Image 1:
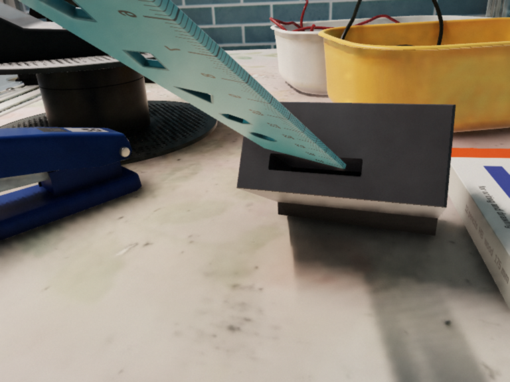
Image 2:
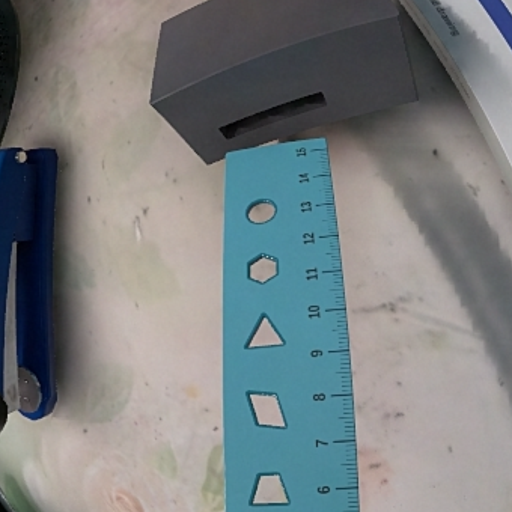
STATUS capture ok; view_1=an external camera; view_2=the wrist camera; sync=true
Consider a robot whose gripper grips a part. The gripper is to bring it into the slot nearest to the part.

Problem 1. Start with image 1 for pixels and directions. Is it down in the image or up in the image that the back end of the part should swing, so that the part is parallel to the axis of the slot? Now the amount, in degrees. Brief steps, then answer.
Leading end at [303, 156]
50 mm back along its center line: [238, 109]
If it were straight, that would be at [250, 111]
The difference has a component of 3.7 px up in the image
At about 4.33 px/mm, that's 3.7 / 4.33 = 0.9 mm
Its back end leans asin(0.9 / 50) = 1° that way, so its leading end points down in the image
So: down, 1°
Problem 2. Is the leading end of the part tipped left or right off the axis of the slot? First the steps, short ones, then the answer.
Leading end at [303, 156]
50 mm back along its center line: [238, 109]
If it were straight, that would be at [250, 111]
The difference has a component of 12.6 px left
At about 4.2 px/mm, that's 12.6 / 4.2 = 3.0 mm
Its back end leans asin(3.0 / 50) = 3° that way, so its leading end points right
So: right
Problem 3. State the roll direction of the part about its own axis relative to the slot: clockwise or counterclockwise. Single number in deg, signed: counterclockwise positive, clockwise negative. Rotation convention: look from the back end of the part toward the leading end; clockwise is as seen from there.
-11
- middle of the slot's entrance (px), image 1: [313, 164]
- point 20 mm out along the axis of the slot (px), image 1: [300, 153]
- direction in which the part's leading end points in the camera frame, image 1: [0.40, 0.14, 0.91]
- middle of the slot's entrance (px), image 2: [272, 115]
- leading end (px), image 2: [275, 145]
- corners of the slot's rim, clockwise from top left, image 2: [217, 128], [321, 91], [328, 105], [227, 140]
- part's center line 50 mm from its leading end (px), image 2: [282, 296]
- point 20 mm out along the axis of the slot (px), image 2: [278, 159]
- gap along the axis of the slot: 14.2 mm
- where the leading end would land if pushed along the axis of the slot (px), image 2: [271, 115]
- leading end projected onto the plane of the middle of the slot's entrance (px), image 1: [313, 163]
